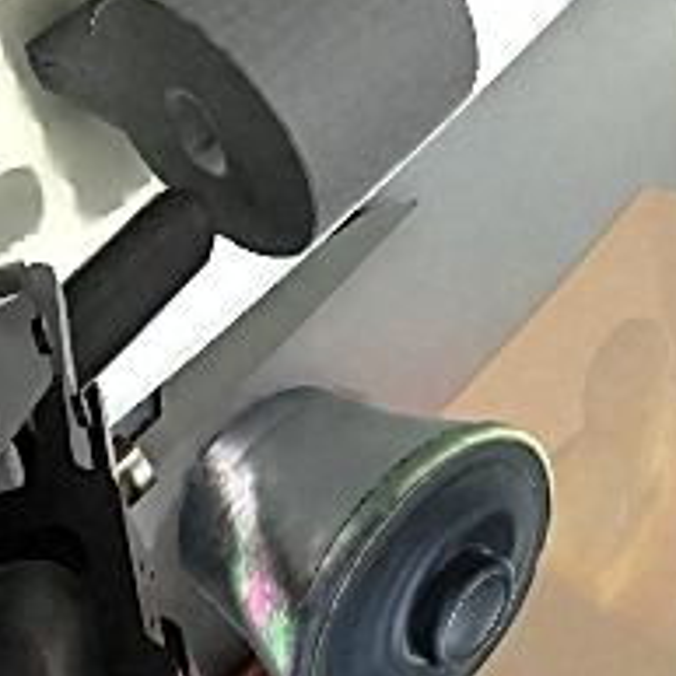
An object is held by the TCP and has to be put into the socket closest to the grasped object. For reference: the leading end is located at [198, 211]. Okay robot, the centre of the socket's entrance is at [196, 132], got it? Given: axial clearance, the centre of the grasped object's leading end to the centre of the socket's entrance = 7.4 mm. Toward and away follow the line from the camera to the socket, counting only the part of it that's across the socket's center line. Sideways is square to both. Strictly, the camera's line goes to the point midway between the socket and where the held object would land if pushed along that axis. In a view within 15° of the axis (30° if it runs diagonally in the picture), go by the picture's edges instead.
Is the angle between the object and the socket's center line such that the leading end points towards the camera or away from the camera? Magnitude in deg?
away, 16°
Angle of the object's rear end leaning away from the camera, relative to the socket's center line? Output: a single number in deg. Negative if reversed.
-16
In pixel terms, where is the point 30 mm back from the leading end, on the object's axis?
[102, 307]
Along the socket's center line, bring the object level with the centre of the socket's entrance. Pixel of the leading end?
[226, 188]
